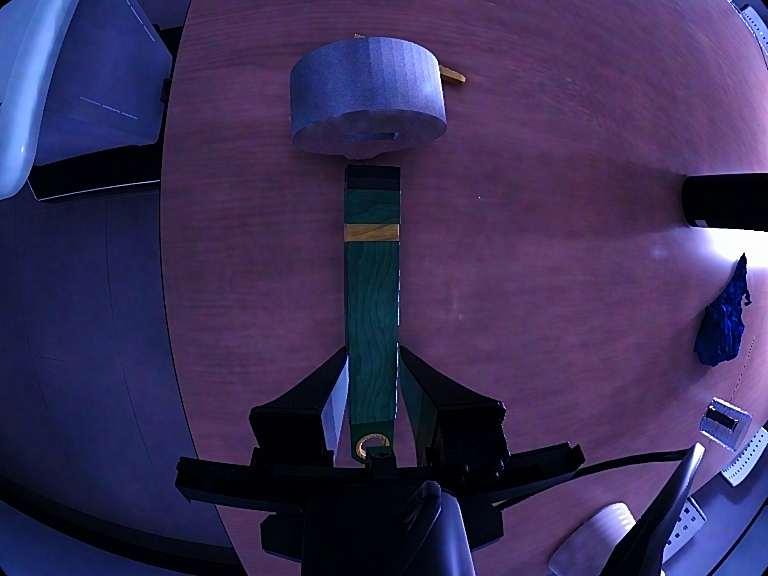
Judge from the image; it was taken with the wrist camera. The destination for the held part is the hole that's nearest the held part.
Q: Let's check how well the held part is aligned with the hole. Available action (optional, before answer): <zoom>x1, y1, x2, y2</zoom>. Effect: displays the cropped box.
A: <zoom>230, 0, 540, 310</zoom>
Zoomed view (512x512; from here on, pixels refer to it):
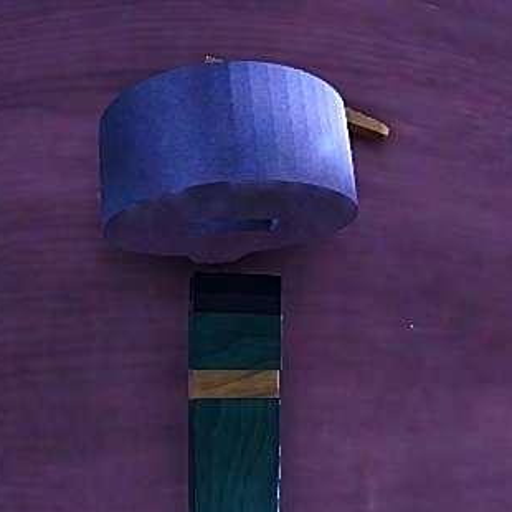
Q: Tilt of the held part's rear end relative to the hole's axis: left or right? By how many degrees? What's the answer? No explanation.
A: 6° left
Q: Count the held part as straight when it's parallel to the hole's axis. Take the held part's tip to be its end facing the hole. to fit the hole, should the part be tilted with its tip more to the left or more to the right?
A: left
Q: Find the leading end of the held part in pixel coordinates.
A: (234, 275)
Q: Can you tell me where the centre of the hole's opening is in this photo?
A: (230, 226)
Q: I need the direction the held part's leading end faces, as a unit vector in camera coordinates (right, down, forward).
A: [0.01, -0.98, -0.19]
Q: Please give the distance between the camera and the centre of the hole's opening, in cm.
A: 17.9 cm
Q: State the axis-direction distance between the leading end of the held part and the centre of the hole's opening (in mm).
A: 17
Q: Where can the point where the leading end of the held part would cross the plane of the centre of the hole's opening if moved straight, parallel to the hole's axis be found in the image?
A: (230, 227)
